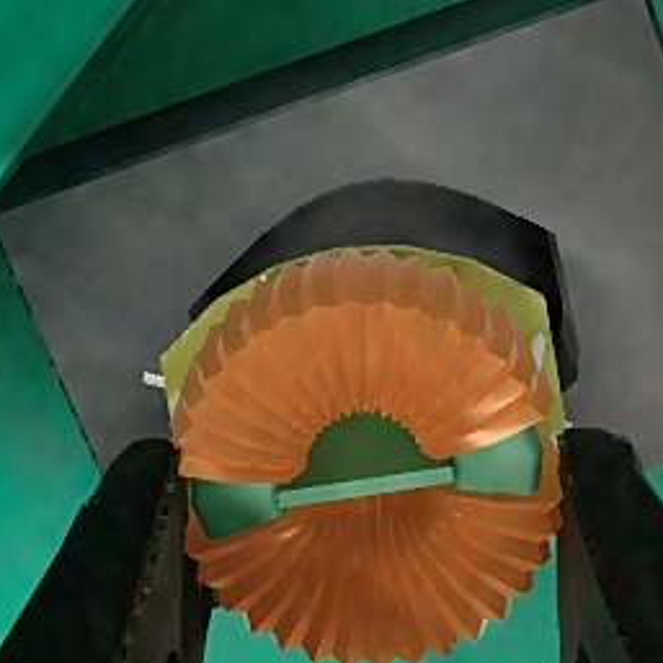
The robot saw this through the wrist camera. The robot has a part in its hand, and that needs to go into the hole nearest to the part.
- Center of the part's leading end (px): (361,407)
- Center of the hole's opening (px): (393,334)
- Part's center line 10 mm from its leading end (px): (360,458)
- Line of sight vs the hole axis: 26.0°
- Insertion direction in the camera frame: [0.03, -0.19, 0.98]
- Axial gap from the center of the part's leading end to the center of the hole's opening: 13 mm
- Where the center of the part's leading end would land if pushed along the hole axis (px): (360,336)
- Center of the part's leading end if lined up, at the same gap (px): (398,404)

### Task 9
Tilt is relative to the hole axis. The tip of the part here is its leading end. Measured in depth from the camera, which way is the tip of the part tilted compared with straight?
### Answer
Away from the camera
